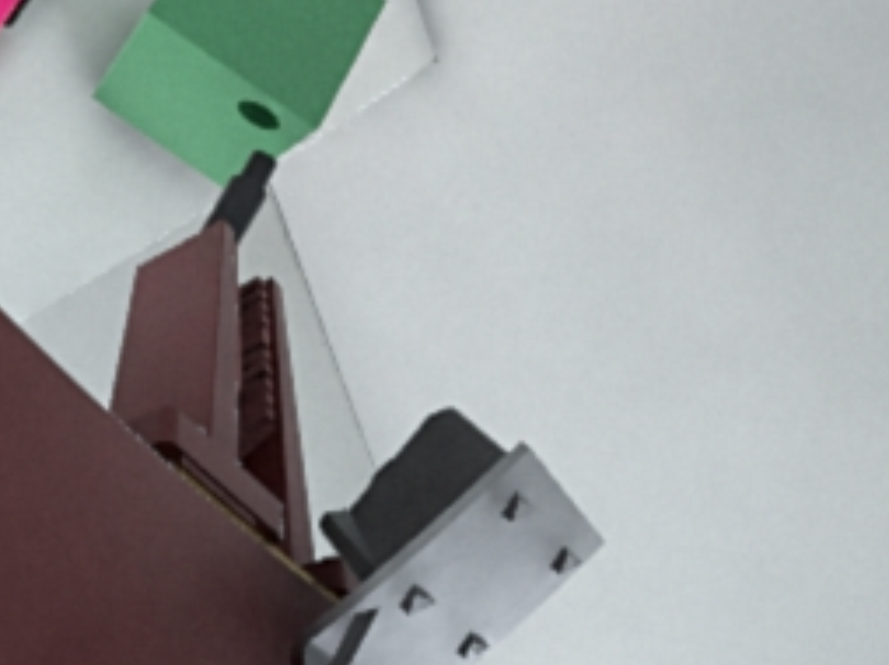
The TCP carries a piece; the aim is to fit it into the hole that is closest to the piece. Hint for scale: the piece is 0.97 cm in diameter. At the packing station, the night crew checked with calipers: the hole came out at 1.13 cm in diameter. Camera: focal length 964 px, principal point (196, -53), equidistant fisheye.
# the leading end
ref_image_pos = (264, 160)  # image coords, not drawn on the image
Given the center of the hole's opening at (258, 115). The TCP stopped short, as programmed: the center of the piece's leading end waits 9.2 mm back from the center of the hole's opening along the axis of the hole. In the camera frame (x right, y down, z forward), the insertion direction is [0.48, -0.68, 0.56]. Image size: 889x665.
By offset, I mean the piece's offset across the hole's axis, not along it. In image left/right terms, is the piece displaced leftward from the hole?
No
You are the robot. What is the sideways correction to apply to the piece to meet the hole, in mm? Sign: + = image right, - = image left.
-6 mm
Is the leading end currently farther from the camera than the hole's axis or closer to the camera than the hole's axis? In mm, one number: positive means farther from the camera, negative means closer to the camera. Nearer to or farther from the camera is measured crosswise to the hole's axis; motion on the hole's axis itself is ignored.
0
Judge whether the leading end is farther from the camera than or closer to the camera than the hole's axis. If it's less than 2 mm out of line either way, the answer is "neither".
neither
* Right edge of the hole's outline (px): (279, 127)
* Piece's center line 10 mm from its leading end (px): (246, 192)
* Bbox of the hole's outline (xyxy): [237, 100, 280, 130]
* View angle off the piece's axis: 57°
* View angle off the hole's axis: 63°
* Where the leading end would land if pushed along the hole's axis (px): (281, 129)
